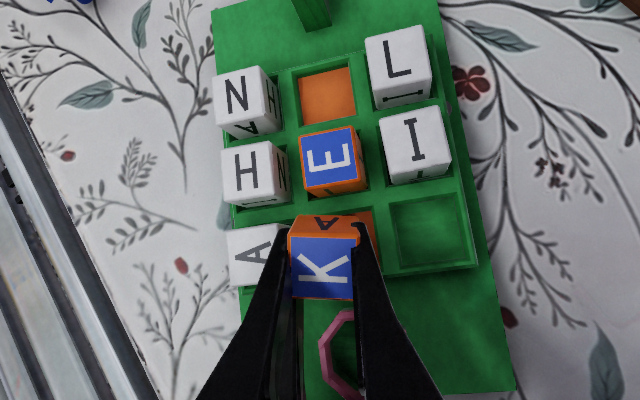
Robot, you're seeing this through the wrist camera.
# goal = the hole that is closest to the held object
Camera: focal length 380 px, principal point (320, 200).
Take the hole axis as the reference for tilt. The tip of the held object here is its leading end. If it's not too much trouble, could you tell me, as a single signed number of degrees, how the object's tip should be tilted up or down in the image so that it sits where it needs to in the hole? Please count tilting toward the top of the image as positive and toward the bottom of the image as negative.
-20°
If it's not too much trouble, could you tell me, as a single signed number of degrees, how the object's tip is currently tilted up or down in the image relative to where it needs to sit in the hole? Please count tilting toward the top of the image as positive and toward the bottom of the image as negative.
+20°
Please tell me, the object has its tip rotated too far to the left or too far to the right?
Too far to the left.
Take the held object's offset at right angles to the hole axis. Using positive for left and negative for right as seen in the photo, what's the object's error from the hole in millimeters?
+4 mm
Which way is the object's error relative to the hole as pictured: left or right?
Left
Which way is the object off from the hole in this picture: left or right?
left
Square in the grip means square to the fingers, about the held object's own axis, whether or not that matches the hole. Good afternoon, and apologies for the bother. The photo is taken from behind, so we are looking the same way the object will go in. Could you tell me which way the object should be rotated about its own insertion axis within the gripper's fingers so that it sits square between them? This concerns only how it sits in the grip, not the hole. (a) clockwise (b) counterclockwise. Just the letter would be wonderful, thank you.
b
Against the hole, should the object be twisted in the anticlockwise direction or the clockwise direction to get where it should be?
anticlockwise
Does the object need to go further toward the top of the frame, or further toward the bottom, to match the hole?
Further toward the top
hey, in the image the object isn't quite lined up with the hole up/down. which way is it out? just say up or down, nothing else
down
